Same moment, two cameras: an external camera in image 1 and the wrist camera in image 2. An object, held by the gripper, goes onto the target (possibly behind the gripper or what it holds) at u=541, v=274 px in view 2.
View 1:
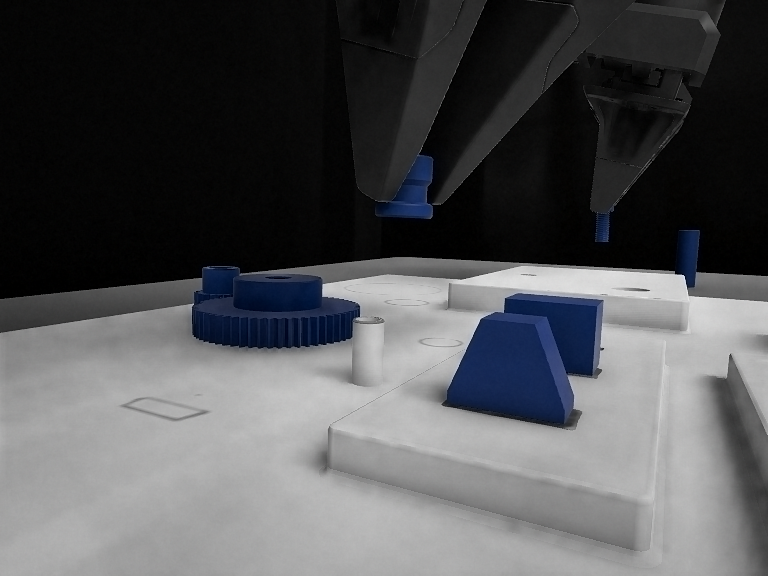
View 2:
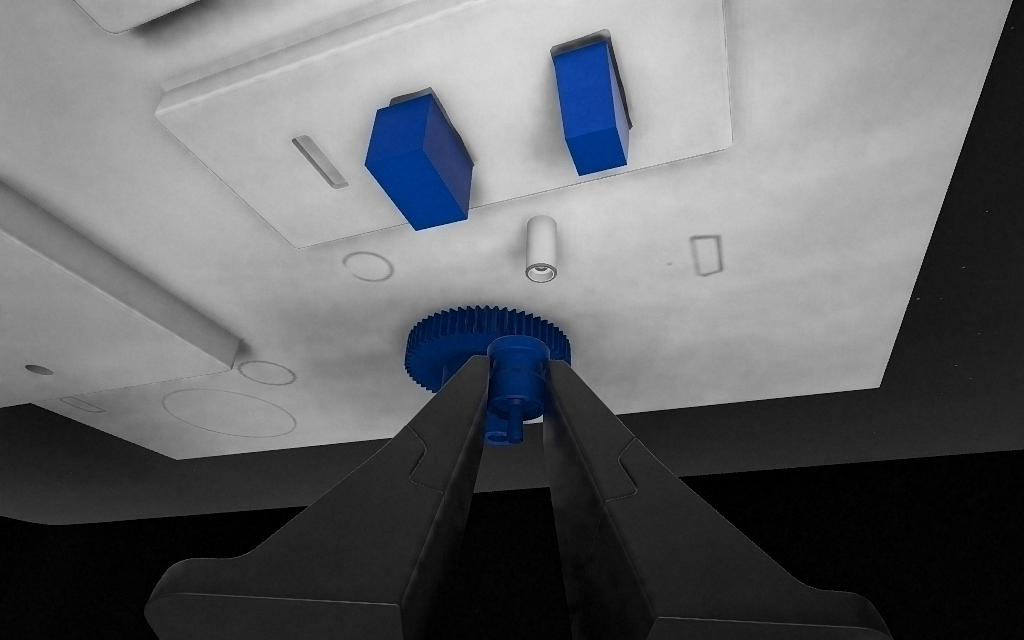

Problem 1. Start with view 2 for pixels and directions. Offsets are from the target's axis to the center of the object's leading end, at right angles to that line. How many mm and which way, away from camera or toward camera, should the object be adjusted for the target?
6.7 mm away from the camera.
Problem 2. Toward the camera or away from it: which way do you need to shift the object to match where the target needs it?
Away
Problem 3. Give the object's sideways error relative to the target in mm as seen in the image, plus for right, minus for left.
-5.1 mm
